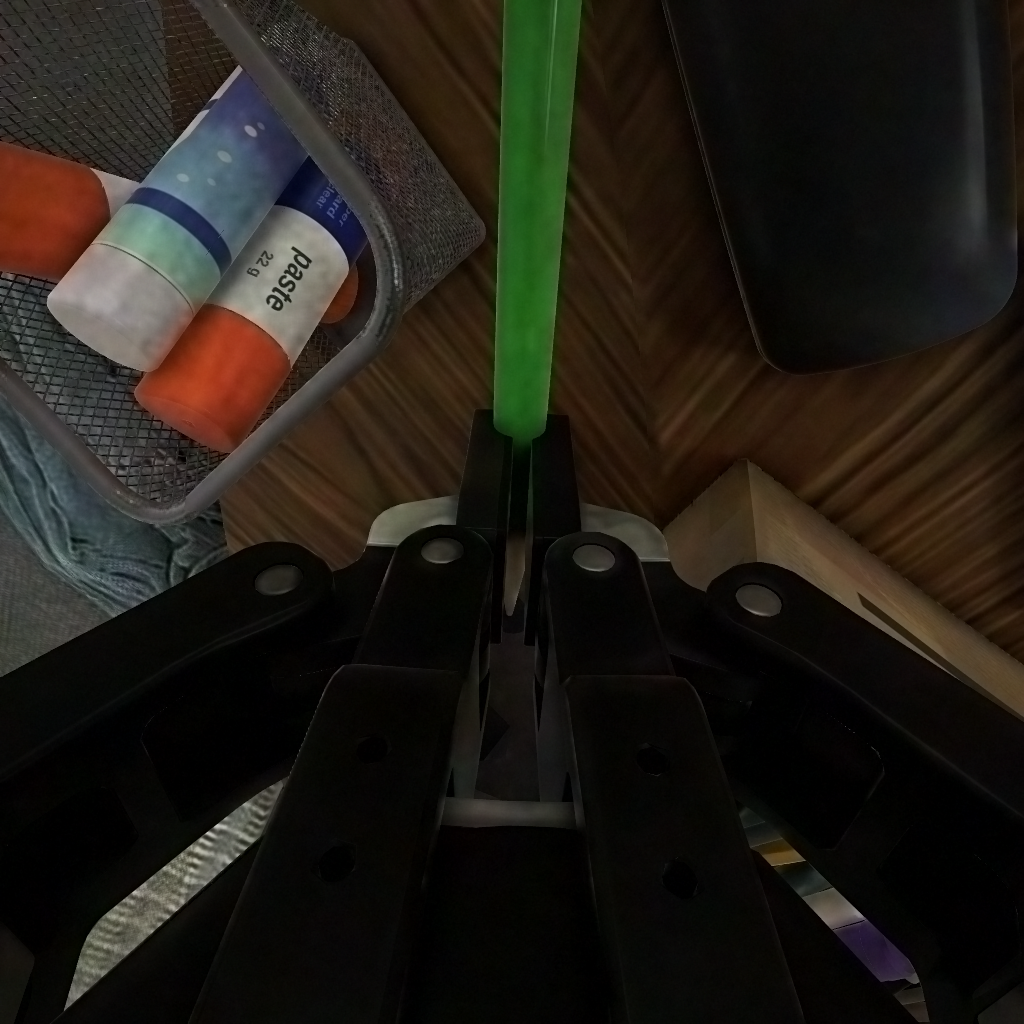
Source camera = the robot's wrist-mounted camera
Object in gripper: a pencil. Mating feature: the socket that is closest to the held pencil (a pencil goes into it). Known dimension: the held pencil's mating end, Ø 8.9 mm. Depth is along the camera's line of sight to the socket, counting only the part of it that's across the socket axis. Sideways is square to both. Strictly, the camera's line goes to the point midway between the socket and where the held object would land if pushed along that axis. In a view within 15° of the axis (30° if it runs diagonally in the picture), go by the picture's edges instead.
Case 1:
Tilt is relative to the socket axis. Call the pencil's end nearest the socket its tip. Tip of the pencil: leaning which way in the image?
Right

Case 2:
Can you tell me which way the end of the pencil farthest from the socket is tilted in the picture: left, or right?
Left

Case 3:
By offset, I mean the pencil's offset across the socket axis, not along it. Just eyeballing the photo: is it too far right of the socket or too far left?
It's too far right.

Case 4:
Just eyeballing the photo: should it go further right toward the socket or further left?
It should go further left.

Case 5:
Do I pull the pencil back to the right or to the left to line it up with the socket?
left

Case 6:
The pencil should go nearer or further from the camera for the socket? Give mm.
Further, 3.6 mm.

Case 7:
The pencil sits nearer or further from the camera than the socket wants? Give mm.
Nearer, 3.6 mm.

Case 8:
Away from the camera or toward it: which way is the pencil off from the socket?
toward
